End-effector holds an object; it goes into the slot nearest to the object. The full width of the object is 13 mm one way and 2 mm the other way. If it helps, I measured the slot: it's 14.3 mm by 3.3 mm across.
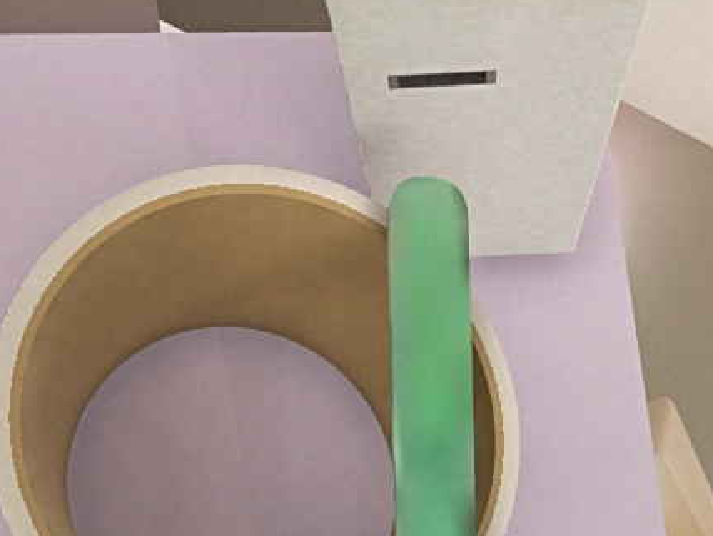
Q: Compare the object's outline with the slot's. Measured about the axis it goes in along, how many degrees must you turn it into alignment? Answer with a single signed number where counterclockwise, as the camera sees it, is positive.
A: +14 degrees
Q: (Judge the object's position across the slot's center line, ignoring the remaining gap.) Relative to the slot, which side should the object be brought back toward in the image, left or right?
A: Right
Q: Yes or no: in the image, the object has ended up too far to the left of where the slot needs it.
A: Yes
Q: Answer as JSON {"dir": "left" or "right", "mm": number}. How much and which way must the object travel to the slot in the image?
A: {"dir": "right", "mm": 3}
